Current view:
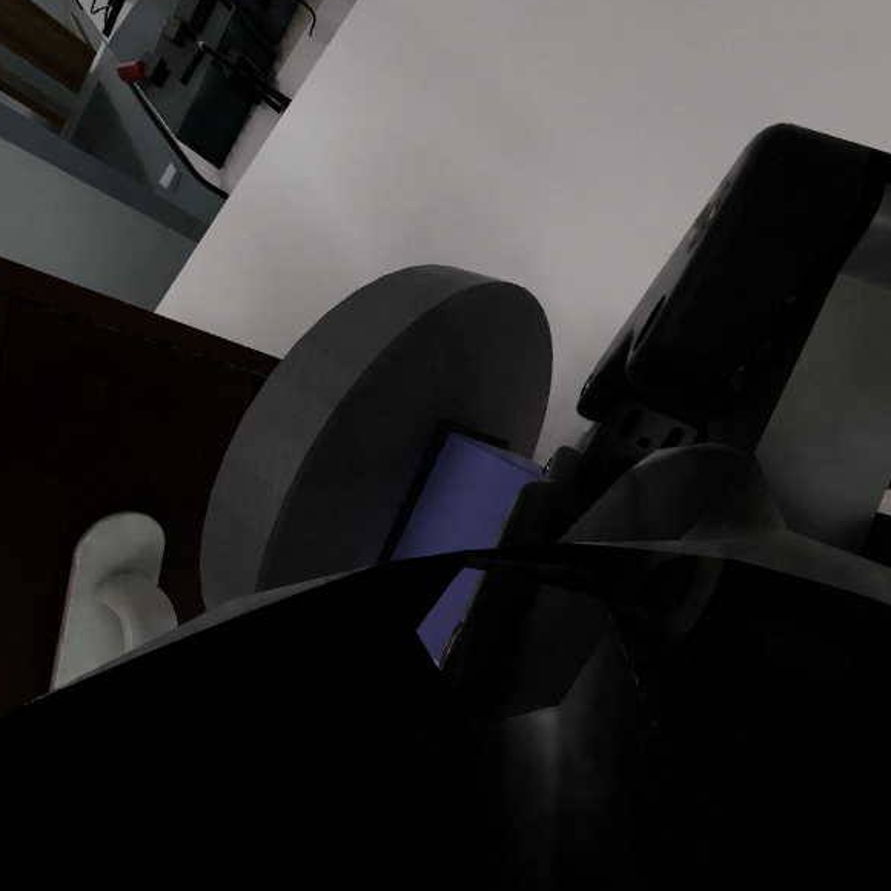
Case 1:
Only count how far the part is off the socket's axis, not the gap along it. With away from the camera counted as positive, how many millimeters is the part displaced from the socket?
4.0 mm

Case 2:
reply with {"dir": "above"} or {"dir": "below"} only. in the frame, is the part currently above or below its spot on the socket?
{"dir": "below"}

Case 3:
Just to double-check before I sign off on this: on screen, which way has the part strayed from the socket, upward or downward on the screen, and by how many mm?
Downward, 1.3 mm

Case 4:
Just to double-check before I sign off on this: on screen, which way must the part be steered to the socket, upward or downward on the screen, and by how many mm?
Upward, 1.3 mm
